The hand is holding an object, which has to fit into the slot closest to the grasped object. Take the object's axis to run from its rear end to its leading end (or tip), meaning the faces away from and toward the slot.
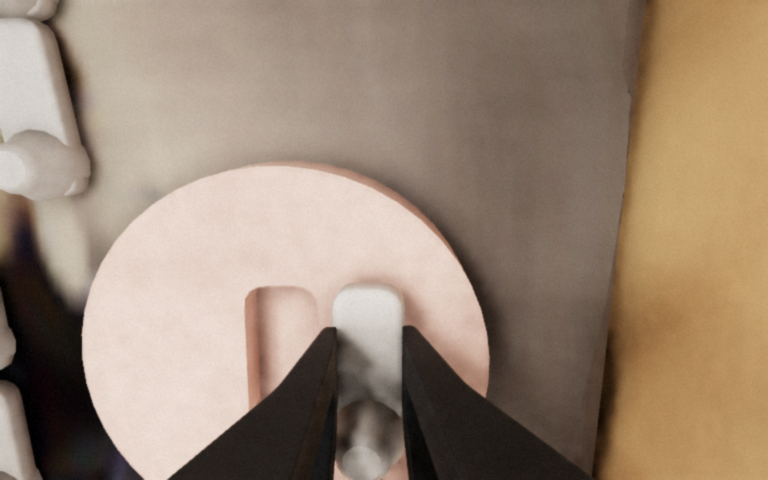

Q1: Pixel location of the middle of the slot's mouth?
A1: (284, 371)
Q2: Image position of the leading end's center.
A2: (371, 368)
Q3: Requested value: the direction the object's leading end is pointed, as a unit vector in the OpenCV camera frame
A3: [0.11, -0.18, 0.98]
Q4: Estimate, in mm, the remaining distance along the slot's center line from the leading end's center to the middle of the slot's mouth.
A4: 5.8 mm
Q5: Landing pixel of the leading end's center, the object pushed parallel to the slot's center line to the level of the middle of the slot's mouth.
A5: (372, 357)
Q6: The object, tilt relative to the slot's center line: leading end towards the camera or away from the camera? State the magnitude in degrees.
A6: 1 degree away
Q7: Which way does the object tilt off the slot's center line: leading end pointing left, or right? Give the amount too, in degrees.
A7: 6 degrees right
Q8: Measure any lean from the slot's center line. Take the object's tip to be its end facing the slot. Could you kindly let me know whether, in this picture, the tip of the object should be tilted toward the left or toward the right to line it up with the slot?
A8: The tip should be tilted toward the left.
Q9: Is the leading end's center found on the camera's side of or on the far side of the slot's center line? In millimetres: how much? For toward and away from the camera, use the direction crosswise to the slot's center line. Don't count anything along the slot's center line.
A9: 10.3 mm to the camera's side
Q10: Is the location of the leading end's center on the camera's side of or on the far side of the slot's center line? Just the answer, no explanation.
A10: camera's side
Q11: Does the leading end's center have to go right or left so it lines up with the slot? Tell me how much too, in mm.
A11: 21.9 mm left
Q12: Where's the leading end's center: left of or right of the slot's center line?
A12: right
